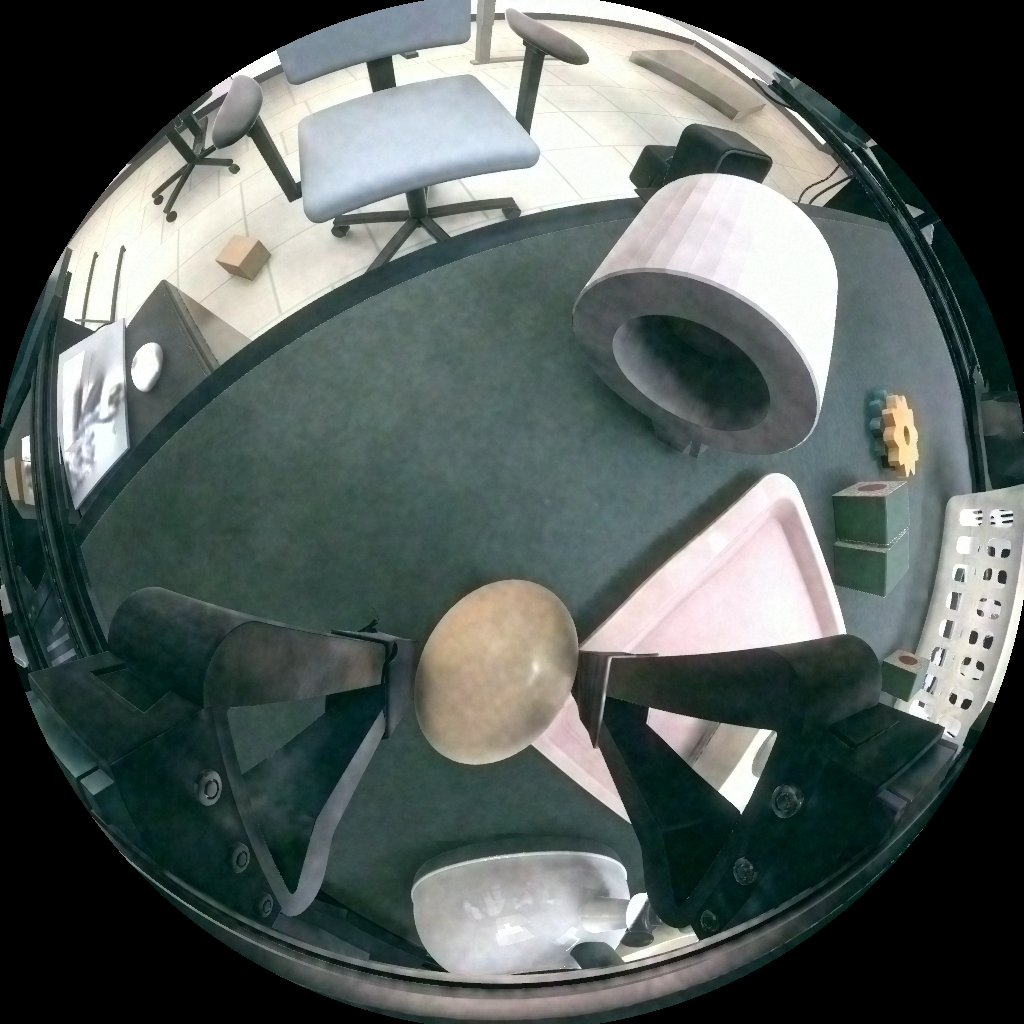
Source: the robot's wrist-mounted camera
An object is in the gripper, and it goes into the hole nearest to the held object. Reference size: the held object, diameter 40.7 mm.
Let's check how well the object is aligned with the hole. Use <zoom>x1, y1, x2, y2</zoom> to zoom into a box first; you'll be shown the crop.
<zoom>370, 350, 990, 970</zoom>
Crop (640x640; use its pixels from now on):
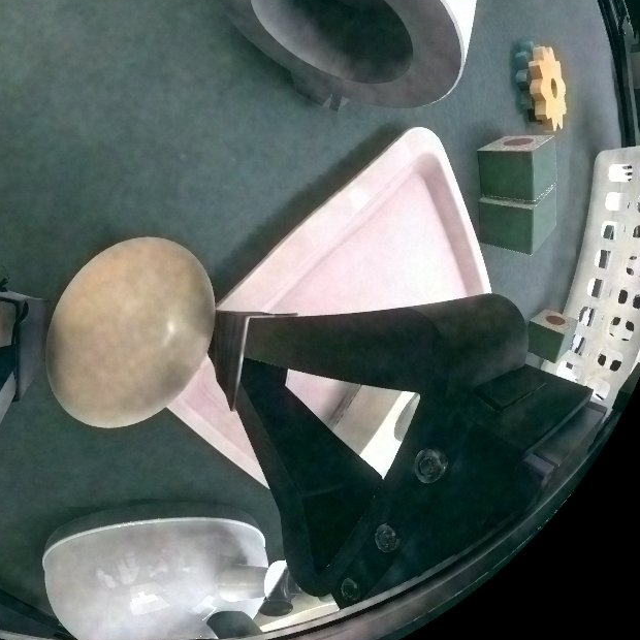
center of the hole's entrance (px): (329, 30)
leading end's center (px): (177, 246)
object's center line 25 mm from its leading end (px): (134, 326)
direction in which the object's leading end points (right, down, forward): [0.43, -0.90, -0.12]
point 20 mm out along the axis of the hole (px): (297, 96)
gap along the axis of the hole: 63.2 mm
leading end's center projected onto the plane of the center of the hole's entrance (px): (296, 33)
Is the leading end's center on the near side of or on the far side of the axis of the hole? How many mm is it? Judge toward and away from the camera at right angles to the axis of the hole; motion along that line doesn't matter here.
9.1 mm to the far side
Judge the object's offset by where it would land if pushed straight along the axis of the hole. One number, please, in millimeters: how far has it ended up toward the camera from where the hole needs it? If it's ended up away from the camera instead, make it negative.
-9.1 mm
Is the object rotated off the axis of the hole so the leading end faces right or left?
left
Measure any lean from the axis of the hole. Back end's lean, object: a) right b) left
a
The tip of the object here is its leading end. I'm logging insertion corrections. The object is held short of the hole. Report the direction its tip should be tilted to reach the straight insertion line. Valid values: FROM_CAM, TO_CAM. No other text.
FROM_CAM
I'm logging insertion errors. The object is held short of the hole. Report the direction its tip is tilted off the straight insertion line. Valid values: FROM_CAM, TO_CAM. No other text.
TO_CAM
